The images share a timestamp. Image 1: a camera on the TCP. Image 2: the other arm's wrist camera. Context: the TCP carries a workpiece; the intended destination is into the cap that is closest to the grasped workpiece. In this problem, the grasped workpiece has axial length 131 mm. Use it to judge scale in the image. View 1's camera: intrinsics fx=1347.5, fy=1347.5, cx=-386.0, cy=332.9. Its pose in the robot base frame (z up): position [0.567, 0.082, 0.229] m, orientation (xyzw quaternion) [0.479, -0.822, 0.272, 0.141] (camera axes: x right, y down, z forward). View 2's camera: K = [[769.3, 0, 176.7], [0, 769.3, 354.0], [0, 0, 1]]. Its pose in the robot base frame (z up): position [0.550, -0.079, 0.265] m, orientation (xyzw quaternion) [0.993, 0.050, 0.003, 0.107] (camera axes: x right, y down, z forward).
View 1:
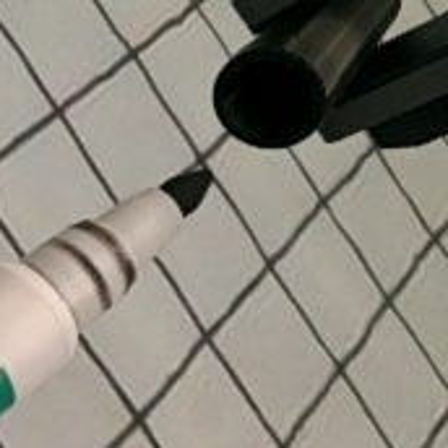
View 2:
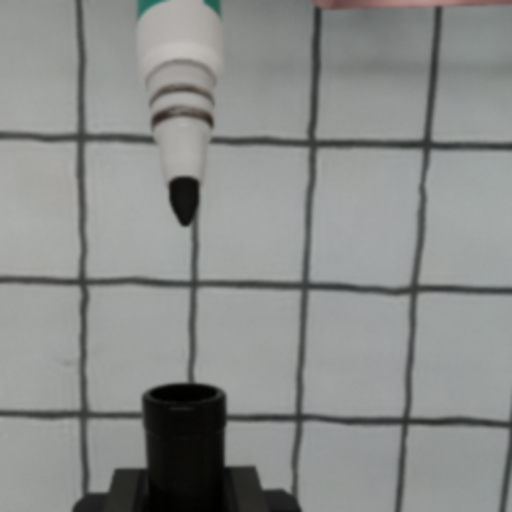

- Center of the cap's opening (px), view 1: (266, 101)
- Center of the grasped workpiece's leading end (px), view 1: (210, 172)
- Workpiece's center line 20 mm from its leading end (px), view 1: (94, 261)
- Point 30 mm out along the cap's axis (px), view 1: (188, 188)
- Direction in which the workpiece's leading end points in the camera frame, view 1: [0.80, -0.59, 0.11]
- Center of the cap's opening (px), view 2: (183, 392)
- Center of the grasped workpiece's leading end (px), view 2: (185, 225)
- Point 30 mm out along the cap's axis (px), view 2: (180, 232)
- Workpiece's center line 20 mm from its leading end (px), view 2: (182, 125)
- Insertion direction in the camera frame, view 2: [0.03, 0.97, 0.22]
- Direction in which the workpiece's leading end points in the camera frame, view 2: [0.02, 0.95, -0.30]
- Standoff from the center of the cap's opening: 0.0316 m
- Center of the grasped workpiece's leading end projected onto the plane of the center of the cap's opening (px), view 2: (189, 399)
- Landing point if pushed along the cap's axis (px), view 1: (291, 81)
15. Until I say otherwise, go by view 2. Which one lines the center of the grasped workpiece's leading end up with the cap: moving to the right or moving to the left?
Left
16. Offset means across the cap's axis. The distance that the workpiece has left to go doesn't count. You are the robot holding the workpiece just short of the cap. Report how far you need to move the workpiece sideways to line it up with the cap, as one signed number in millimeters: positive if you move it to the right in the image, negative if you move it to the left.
-1.0 mm
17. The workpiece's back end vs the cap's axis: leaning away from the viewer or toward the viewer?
Away
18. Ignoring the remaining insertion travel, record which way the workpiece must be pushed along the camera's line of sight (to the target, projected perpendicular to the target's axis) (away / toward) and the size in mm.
Away, 4.7 mm
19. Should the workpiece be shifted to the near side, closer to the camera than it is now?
No
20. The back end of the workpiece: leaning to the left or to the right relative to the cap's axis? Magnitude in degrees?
0°
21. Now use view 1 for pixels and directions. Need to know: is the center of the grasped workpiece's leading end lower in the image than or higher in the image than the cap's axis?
Higher
